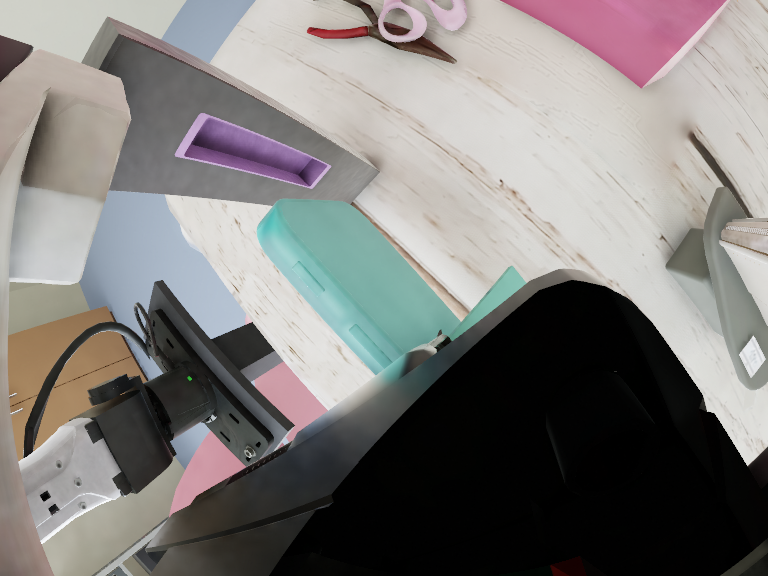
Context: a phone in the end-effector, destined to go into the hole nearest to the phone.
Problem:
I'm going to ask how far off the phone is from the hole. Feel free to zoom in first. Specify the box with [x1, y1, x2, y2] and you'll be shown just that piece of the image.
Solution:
[120, 40, 480, 400]
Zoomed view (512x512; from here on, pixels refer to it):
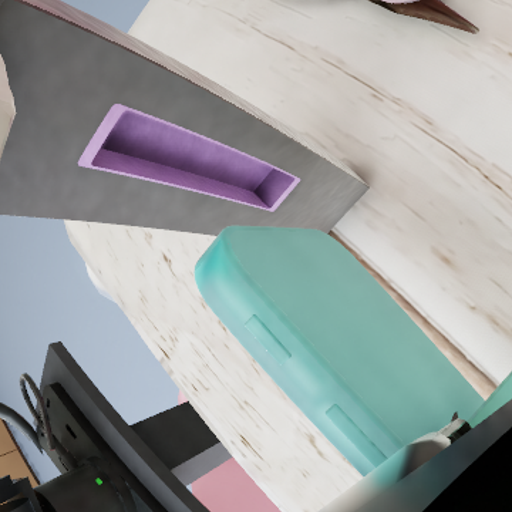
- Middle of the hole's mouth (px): (215, 170)
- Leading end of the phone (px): (270, 239)
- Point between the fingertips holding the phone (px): (446, 464)
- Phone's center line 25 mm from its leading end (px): (335, 310)
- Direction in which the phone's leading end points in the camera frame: [-0.68, -0.74, -0.03]
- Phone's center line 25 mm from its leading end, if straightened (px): (334, 308)
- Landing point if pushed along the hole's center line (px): (212, 176)
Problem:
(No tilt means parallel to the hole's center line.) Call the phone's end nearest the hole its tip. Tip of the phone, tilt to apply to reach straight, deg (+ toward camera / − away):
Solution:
-7.3°
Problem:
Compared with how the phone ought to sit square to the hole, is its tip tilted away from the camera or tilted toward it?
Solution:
Toward it
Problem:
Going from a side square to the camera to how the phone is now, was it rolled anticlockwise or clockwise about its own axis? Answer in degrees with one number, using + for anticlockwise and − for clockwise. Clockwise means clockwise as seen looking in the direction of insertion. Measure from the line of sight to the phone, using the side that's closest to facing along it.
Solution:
17.9
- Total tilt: 7.3 degrees
